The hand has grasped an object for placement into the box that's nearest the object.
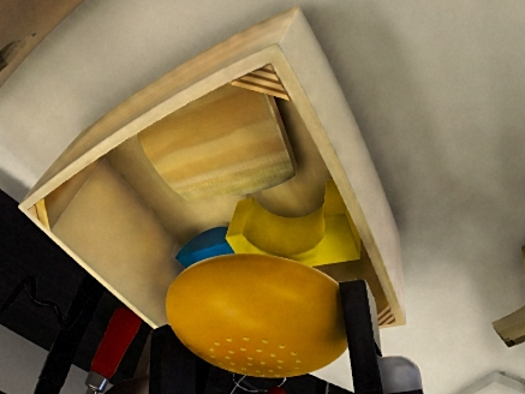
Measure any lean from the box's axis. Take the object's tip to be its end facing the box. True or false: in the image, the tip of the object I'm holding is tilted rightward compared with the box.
False

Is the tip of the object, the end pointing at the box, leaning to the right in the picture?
No

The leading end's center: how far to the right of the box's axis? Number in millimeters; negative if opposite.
24.6

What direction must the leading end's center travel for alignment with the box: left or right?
Left

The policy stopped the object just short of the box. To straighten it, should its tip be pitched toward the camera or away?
Its tip should be pitched away from the camera.

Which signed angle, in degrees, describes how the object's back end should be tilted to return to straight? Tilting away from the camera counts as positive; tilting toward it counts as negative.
-4°
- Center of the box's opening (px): [210, 261]
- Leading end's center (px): [262, 309]
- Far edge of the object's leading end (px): [246, 346]
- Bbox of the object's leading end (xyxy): [172, 250, 354, 350]
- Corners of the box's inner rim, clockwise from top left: [26, 209], [270, 62], [396, 321], [186, 351]
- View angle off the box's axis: 51°
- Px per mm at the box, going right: 2.4
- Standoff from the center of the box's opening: 18.6 mm
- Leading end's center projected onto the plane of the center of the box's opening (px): [269, 272]
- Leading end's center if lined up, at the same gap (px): [198, 297]
